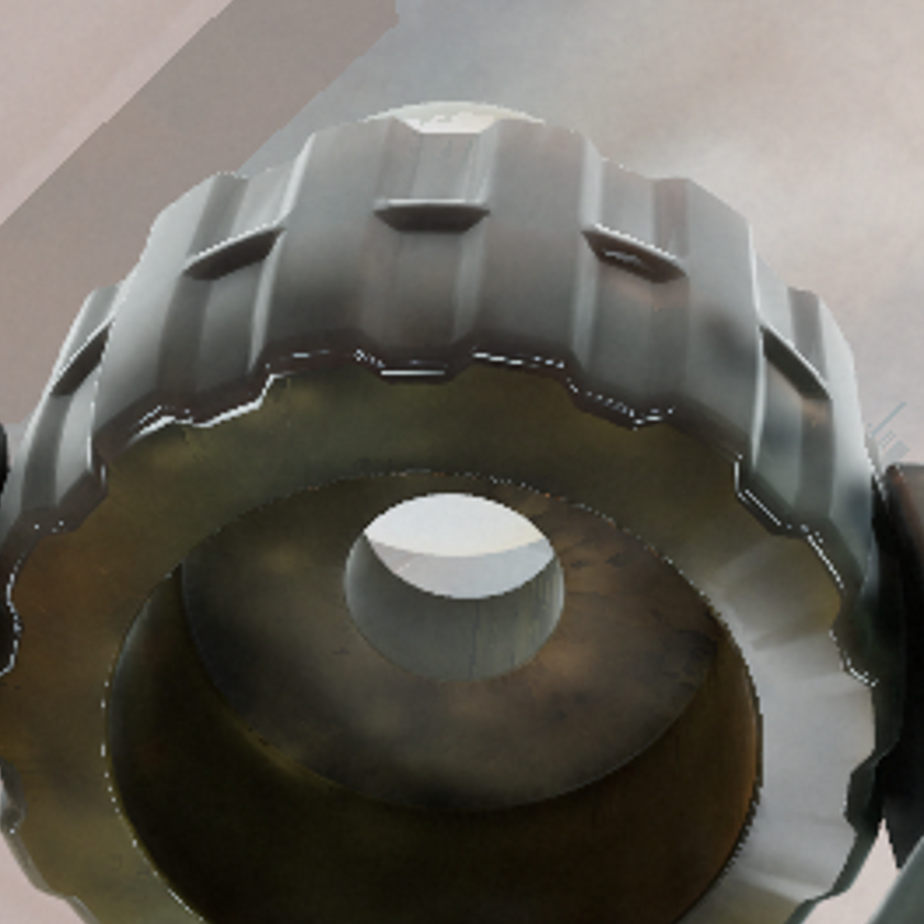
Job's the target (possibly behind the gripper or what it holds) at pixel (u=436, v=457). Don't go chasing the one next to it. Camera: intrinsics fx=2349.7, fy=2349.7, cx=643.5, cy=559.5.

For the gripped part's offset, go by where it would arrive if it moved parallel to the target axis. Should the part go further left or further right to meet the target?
left

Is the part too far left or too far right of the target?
right

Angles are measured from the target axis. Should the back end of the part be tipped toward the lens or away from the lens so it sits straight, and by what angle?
Away from the lens, 6°
